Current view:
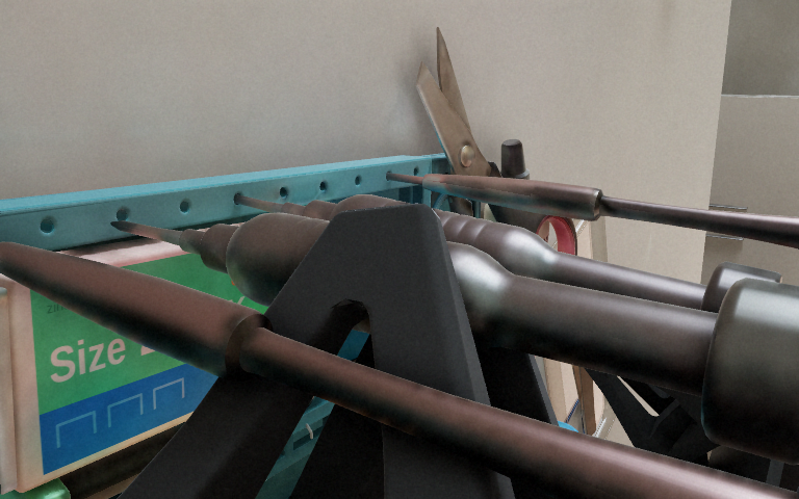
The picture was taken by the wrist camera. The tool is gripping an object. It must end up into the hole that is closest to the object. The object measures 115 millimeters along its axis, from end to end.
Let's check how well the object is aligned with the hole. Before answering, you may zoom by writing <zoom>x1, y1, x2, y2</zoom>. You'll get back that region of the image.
<zoom>30, 120, 220, 310</zoom>
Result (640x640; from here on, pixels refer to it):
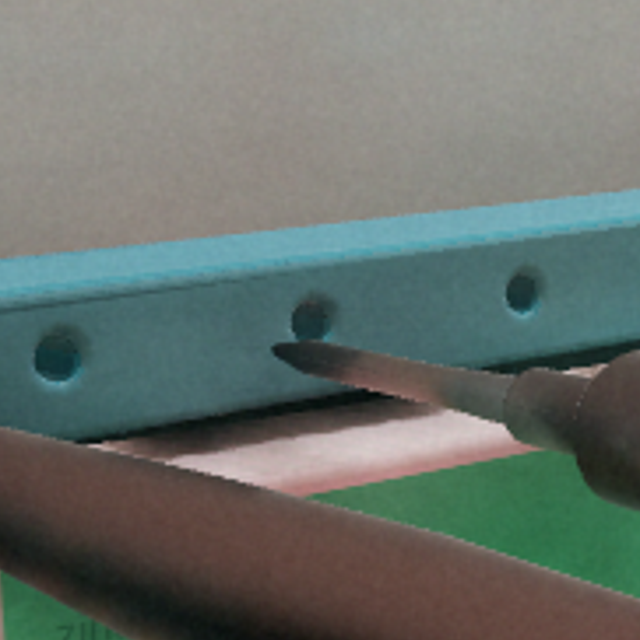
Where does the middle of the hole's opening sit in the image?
(314, 323)
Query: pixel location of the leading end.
(276, 349)
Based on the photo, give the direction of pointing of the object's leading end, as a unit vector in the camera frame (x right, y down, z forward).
[-0.83, -0.16, 0.53]
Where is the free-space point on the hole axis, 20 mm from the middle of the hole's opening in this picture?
(559, 365)
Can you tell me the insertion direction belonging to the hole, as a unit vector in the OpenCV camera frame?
[-0.84, -0.13, 0.53]
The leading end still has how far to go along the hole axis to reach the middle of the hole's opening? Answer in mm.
1.3 mm
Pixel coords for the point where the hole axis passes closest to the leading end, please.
(328, 326)
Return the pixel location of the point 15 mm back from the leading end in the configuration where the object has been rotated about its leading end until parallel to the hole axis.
(459, 382)
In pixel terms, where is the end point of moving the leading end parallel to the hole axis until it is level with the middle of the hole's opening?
(262, 347)
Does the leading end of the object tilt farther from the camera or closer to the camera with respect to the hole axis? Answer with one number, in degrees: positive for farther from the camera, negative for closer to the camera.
0
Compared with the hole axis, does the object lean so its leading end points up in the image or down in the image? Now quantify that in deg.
1 deg up
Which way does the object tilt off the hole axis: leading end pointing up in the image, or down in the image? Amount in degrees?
1 deg up
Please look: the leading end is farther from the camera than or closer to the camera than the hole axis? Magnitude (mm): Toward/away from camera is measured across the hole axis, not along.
3.0 mm closer
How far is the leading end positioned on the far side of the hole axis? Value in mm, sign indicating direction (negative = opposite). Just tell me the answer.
-3.0
